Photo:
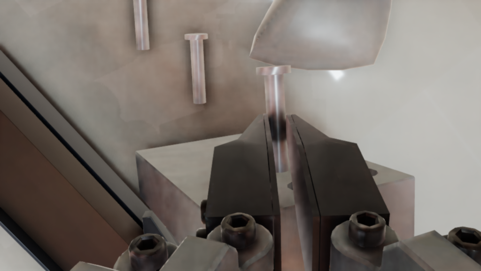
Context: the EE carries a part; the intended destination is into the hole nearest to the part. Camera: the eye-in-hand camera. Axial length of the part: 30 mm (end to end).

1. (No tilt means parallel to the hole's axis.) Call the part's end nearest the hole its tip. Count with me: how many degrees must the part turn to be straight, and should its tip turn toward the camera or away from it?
2.7 degrees, away from the camera.
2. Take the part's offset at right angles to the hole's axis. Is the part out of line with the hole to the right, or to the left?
left
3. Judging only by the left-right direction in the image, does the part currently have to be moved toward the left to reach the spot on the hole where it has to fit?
No
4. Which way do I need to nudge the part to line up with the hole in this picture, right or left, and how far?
Right, 7.0 mm
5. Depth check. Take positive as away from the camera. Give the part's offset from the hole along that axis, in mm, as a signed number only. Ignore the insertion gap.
+1.8
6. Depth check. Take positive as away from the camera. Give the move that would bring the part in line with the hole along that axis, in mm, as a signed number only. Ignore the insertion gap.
-1.8
